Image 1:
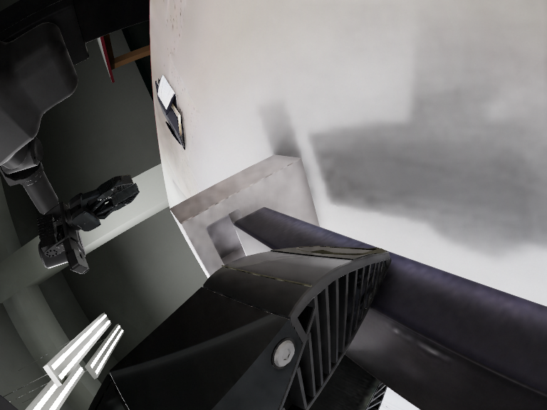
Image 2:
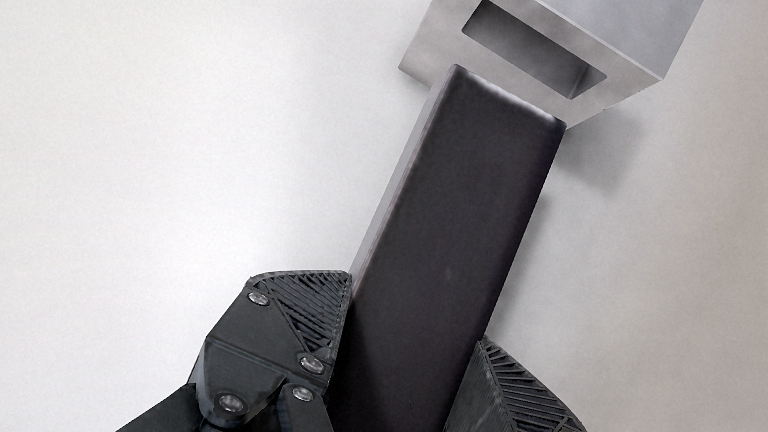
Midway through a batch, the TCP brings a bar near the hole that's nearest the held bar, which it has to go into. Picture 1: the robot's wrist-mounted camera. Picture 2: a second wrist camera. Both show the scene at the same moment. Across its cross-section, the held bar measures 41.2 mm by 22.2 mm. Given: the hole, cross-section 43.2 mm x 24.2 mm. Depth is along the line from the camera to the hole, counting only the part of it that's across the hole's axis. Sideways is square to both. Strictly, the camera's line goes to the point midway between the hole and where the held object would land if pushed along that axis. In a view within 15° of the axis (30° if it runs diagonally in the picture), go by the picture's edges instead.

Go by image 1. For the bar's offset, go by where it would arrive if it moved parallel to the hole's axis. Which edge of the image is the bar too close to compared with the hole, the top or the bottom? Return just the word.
top
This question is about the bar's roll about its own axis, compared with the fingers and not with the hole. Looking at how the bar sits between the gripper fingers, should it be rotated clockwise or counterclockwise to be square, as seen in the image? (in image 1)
Counterclockwise
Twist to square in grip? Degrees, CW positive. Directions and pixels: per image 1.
-5.0°
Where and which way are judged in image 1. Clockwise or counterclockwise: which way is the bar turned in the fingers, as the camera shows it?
clockwise
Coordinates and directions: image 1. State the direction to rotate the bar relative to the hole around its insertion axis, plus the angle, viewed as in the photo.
counterclockwise, 3.3°
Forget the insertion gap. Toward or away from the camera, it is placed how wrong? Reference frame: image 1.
Too far away from the camera
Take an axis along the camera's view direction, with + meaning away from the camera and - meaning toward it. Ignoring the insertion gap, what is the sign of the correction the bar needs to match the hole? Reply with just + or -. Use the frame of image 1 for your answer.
-
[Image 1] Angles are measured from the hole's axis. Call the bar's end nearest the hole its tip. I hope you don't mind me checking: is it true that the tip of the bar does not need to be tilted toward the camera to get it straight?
No
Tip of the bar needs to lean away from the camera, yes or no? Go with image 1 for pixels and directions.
No
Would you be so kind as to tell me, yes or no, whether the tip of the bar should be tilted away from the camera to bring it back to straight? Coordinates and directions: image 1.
No
